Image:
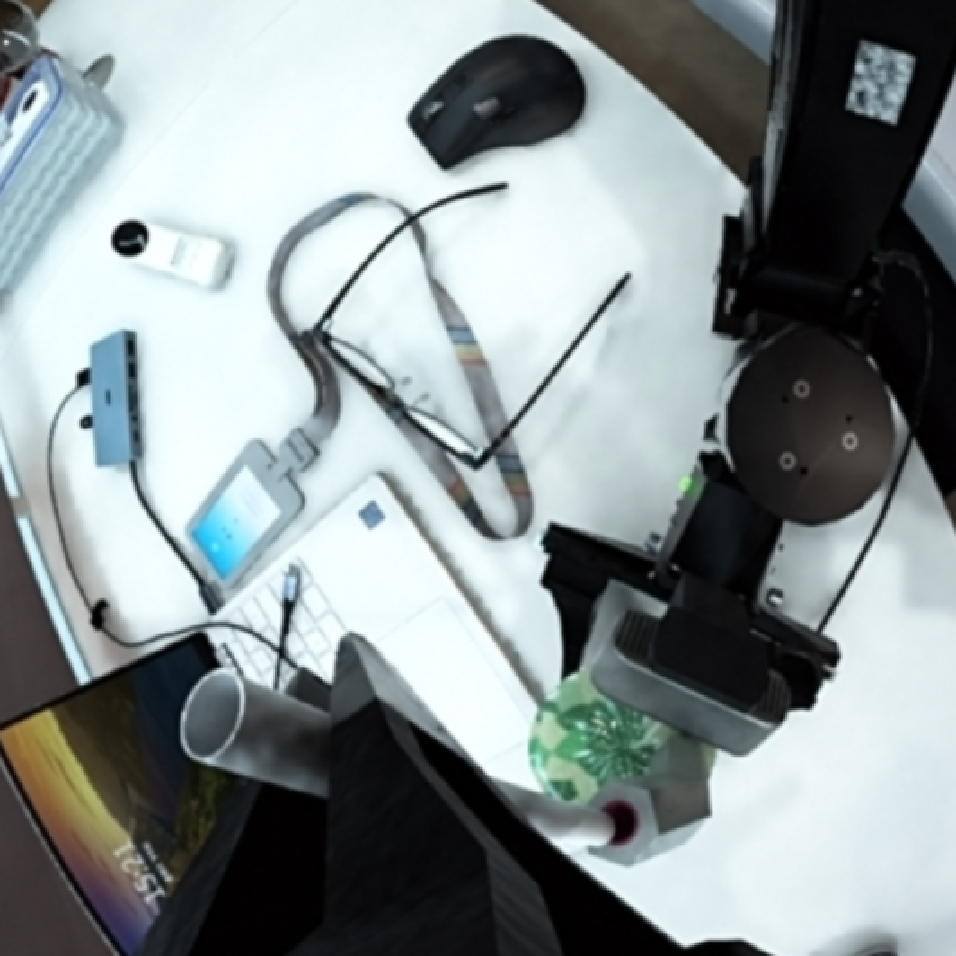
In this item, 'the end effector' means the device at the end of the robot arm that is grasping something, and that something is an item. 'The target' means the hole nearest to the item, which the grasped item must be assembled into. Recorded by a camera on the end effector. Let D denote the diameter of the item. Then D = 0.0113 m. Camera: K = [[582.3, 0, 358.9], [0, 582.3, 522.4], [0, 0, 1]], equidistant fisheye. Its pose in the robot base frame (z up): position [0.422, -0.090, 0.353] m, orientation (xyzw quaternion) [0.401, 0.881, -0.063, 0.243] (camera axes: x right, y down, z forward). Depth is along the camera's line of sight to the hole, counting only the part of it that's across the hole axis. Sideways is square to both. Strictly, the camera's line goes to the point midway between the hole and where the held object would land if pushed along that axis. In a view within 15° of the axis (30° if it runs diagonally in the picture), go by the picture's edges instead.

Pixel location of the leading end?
(598, 828)
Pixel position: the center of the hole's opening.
(617, 823)
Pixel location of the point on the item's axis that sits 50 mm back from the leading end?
(544, 817)
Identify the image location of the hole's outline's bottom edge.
(620, 842)
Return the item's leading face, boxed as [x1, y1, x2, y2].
[582, 812, 615, 845]
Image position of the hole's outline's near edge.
(635, 819)
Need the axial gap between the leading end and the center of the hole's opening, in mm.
3.9 mm
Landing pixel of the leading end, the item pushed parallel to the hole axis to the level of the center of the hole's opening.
(603, 827)
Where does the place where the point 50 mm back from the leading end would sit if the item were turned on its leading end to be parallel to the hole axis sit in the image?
(507, 846)
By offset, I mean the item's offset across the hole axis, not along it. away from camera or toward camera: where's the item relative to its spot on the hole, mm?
away from camera, 5.3 mm
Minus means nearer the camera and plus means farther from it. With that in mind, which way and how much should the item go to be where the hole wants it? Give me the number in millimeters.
-5.3 mm
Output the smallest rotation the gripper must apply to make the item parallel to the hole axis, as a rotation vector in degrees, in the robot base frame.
[-1, 12, 8]
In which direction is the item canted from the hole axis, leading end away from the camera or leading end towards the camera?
Away
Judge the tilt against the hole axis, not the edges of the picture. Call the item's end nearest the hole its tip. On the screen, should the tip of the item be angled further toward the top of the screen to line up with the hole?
Yes
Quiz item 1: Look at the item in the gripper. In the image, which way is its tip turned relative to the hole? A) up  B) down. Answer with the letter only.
B
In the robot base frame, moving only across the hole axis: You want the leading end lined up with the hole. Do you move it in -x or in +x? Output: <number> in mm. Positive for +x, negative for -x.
-5.1
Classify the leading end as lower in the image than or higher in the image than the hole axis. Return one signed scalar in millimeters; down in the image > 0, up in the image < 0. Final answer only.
0.3
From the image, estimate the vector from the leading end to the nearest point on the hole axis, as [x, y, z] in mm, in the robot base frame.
[-5.1, 1.3, 0.9]
